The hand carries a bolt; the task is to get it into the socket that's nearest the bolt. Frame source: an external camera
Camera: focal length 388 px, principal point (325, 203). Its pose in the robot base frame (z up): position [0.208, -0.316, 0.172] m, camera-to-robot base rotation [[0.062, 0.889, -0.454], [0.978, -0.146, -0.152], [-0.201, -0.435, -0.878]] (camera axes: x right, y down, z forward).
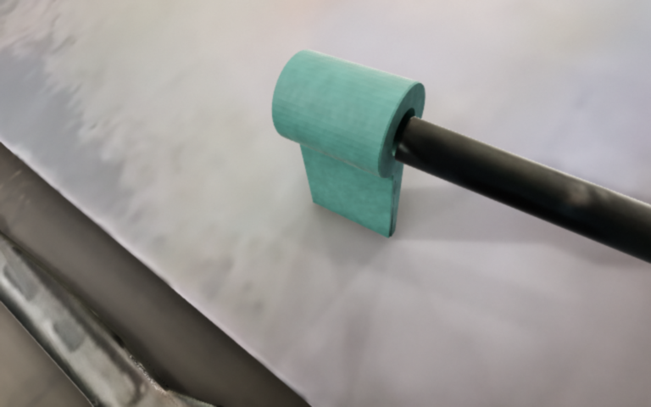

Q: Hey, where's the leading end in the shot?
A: (403, 137)
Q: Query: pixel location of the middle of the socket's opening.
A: (403, 132)
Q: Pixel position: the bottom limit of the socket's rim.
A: (394, 156)
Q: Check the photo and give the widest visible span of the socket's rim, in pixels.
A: 52 px
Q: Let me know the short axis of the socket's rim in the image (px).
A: 14 px
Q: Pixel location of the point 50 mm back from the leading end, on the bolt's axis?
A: (583, 208)
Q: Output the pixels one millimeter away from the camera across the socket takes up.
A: 0.9
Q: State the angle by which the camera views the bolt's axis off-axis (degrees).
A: 84°
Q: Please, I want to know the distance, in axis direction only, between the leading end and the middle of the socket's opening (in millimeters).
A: 1.8 mm
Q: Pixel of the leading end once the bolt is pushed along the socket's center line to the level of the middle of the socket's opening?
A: (397, 135)
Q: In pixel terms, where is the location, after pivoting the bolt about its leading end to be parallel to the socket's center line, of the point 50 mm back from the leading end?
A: (595, 207)
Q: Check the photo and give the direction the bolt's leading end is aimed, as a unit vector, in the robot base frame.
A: [-0.51, -0.85, 0.16]
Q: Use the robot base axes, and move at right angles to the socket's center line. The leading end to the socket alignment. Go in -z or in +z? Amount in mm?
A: -z, 3.3 mm
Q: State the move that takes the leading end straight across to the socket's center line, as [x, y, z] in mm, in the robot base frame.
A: [-3.2, 2.3, -3.3]
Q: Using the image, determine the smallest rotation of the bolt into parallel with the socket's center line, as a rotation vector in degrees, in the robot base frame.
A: [8, -5, -4]
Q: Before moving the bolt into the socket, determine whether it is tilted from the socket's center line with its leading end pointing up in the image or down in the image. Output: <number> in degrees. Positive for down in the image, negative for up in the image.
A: -1
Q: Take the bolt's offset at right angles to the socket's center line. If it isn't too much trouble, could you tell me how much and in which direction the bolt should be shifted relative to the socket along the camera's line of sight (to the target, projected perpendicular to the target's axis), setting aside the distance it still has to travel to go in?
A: 4.9 mm away from the camera
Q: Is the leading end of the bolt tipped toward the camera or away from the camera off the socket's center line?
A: Toward
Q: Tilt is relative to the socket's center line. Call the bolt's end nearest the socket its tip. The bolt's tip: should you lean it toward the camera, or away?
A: away
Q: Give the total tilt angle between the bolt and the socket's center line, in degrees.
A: 10°
